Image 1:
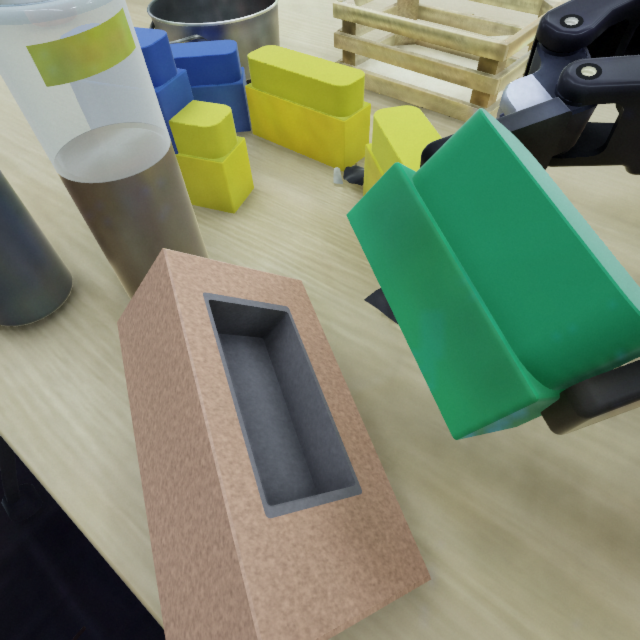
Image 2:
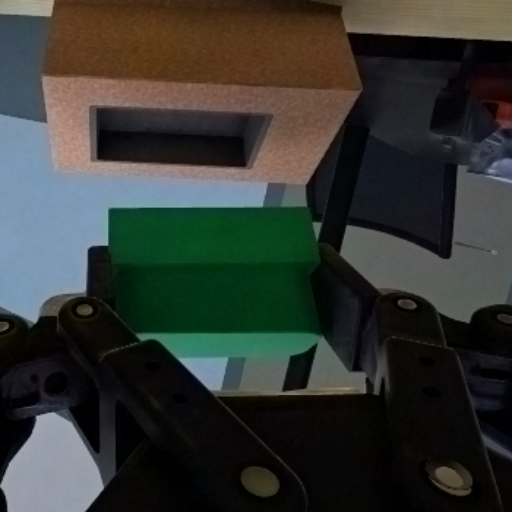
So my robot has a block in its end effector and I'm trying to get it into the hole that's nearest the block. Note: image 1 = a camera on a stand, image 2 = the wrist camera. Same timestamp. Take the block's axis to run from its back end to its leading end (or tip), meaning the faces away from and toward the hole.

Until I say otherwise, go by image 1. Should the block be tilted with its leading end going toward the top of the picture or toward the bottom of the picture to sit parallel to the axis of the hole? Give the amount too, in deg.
Down, 2 deg
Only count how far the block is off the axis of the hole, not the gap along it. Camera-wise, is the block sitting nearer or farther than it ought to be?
farther
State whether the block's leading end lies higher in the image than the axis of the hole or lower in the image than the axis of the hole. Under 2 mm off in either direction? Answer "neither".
Lower
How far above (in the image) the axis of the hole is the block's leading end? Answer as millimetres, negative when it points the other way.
-11
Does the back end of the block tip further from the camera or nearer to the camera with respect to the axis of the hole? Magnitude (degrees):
Nearer, 3 deg
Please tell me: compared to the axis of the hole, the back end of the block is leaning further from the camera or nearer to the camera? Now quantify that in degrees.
Nearer, 3 deg
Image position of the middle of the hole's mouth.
(279, 389)
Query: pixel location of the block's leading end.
(429, 316)
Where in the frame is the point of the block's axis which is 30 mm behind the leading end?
(533, 241)
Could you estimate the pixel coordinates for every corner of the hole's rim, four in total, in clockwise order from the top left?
(207, 299), (287, 311), (356, 485), (267, 506)
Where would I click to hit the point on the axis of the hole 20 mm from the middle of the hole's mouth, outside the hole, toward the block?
(319, 353)
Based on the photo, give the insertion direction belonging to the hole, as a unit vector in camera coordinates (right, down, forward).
[-0.61, 0.59, 0.53]
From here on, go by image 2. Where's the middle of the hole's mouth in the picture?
(175, 139)
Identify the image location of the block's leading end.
(201, 230)
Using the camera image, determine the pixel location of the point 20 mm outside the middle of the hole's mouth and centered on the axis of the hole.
(176, 179)
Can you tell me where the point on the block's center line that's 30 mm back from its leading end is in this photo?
(211, 317)
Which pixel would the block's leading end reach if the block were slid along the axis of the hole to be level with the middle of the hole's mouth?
(196, 120)
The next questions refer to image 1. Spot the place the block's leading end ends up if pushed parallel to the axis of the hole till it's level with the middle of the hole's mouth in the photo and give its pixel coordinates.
(315, 407)
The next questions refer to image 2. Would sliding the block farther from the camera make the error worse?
No
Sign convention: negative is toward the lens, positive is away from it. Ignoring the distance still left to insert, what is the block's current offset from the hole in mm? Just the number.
-11
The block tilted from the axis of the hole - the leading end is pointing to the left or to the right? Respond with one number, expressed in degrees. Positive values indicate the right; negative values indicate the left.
-3
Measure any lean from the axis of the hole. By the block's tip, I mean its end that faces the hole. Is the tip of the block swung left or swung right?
It's swung left.
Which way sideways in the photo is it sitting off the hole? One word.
right
